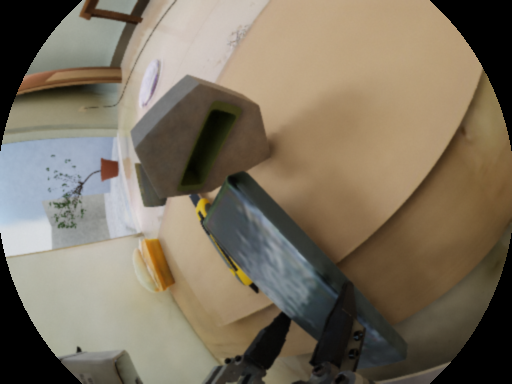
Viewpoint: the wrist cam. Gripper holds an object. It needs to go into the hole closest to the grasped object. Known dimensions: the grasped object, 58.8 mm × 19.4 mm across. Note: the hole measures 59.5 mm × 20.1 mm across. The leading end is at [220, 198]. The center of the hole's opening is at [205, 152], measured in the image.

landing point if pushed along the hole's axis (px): [210, 183]
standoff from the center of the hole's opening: 16.3 mm
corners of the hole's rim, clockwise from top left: [212, 108], [237, 115], [202, 184], [179, 186]
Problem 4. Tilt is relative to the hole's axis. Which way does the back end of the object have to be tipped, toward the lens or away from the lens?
Toward the lens
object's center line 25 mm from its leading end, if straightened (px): [238, 223]
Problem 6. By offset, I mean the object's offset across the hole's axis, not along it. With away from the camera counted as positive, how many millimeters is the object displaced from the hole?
33.1 mm
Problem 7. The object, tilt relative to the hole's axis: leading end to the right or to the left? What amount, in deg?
5 degrees left
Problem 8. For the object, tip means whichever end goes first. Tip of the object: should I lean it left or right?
Right.
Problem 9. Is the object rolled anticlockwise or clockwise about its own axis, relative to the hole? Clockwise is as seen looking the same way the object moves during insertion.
anticlockwise
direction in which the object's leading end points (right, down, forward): [-0.67, -0.71, 0.22]
